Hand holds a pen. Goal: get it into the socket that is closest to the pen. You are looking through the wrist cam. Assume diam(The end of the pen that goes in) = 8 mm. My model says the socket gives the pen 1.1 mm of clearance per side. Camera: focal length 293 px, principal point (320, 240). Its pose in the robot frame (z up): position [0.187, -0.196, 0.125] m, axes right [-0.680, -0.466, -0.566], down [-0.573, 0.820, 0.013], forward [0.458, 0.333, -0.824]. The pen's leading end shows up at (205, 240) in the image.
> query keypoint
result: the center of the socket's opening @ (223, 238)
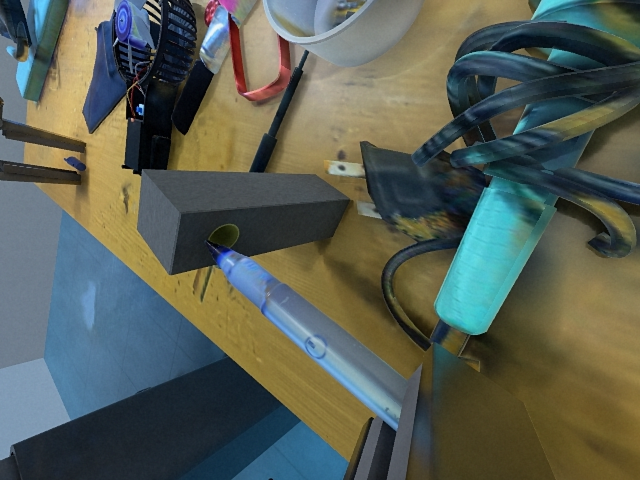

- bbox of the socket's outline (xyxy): [208, 225, 237, 251]
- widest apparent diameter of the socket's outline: 33 px
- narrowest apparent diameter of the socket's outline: 21 px
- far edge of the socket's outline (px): (230, 246)
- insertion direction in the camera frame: [-0.68, -0.57, 0.46]
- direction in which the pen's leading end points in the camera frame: [-0.78, -0.55, 0.31]
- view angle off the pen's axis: 55°

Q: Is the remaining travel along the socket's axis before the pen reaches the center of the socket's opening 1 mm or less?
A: yes
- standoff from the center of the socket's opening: 0.000 m
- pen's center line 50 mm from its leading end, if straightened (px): (318, 370)
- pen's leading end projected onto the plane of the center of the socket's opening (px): (204, 240)

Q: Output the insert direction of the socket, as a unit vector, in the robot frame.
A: [1.00, 0.00, 0.00]

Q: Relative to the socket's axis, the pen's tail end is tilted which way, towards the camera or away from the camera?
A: away

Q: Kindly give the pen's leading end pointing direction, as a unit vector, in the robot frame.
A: [0.98, 0.01, 0.18]

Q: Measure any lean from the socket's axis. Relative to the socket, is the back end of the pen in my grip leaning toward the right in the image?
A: Yes

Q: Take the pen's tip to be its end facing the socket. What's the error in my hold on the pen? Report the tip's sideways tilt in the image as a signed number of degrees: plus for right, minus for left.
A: -7°

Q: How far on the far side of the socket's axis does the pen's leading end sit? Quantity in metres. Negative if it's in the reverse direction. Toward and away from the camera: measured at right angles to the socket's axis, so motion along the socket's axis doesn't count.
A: -0.005

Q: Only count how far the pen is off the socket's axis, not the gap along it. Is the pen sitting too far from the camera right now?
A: No

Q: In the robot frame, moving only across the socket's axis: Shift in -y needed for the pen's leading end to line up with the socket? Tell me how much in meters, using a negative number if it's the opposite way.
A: 0.001
